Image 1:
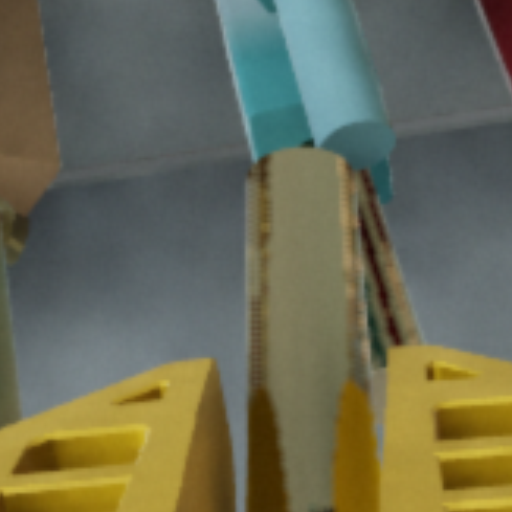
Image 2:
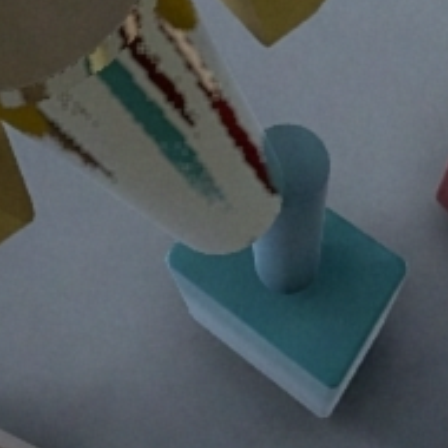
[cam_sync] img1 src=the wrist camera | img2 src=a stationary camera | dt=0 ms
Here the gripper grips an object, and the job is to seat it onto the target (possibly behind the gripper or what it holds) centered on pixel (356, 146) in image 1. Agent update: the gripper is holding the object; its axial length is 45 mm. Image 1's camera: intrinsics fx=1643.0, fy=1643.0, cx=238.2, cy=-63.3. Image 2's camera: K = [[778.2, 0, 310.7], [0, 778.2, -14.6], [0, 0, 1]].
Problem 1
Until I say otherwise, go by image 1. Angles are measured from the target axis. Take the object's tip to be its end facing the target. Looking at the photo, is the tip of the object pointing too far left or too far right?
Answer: It's pointing too far right.

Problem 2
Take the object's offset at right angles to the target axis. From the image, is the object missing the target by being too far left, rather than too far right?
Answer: Yes

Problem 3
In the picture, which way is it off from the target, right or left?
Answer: left

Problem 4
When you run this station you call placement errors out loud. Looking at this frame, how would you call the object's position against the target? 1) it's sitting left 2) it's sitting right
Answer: 1
